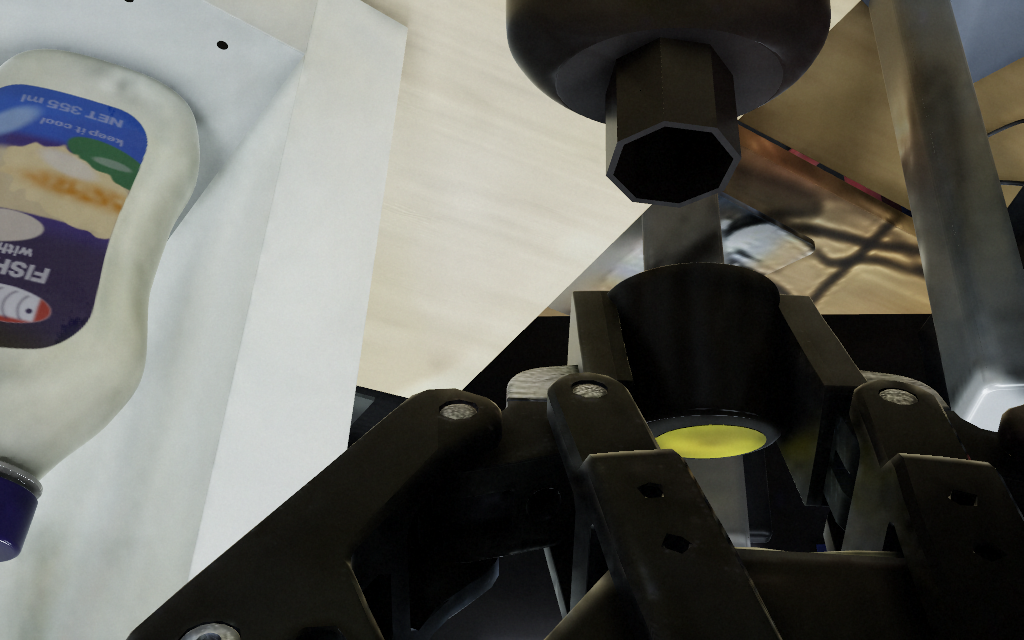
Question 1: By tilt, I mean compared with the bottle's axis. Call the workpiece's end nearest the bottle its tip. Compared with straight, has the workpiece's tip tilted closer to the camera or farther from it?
Closer to the camera.
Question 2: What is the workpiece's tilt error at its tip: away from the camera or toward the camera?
The tip is off by 7° toward the camera.
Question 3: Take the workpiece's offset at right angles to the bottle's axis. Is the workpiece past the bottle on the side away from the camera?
Yes
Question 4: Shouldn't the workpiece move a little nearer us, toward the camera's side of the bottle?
Yes
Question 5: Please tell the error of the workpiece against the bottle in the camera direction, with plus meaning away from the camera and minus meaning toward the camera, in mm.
+4.0 mm
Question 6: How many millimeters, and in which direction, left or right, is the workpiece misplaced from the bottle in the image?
1.8 mm, right
